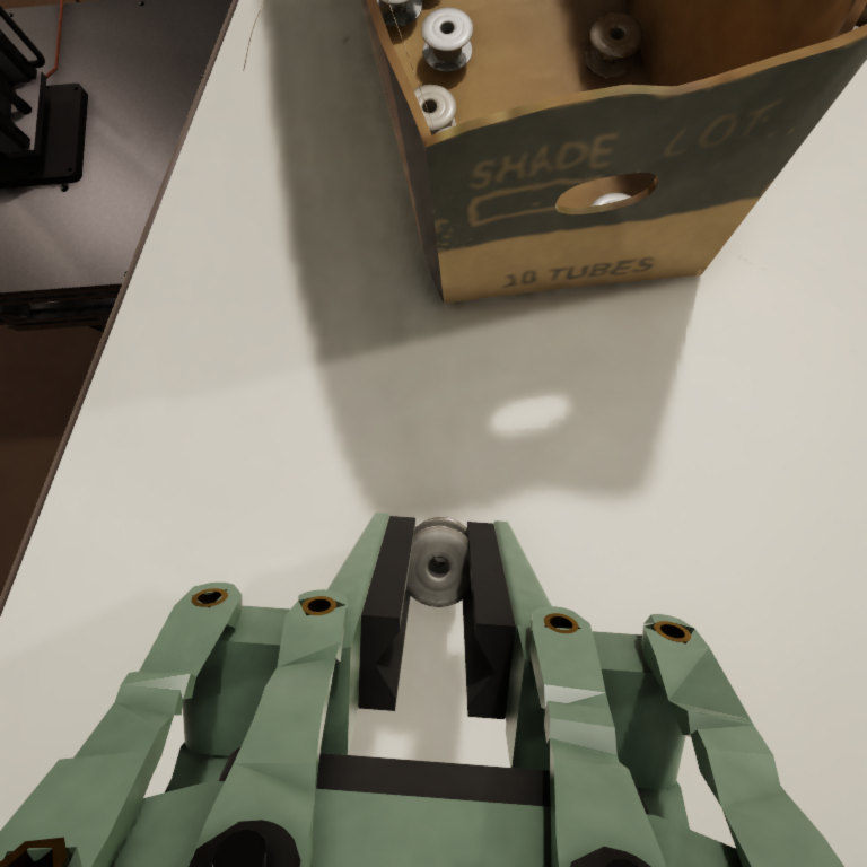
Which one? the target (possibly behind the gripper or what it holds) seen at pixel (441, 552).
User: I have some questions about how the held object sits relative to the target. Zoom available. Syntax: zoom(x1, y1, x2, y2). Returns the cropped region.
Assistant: zoom(380, 460, 520, 600)
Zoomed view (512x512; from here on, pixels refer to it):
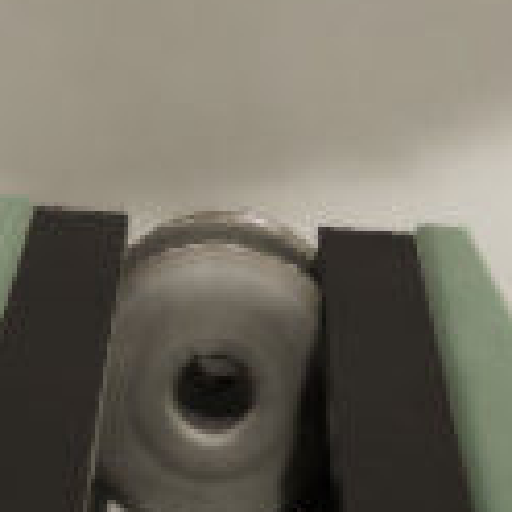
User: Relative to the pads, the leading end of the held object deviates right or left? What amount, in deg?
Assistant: 0°
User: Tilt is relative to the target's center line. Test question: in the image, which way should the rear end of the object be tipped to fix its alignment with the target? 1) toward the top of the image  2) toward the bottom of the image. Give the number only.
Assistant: 1
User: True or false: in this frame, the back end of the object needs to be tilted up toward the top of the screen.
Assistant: True
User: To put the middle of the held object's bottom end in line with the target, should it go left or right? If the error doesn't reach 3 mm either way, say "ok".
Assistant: ok
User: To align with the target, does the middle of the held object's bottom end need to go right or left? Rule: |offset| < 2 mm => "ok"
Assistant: ok
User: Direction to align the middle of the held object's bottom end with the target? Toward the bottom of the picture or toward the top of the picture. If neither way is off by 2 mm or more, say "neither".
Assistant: neither
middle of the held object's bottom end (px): (213, 353)
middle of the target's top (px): (222, 341)
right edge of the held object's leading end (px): (351, 353)
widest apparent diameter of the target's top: 269 px
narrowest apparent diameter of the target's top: 257 px
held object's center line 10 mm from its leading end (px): (213, 388)
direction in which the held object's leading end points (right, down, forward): [0.01, -0.02, 1.00]
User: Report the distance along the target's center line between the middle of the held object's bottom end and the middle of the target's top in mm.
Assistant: Can't tell exactly when looking along the axis: probably 0 to 15 mm. A side view would help.
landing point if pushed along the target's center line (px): (216, 348)
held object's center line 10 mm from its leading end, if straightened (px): (210, 360)
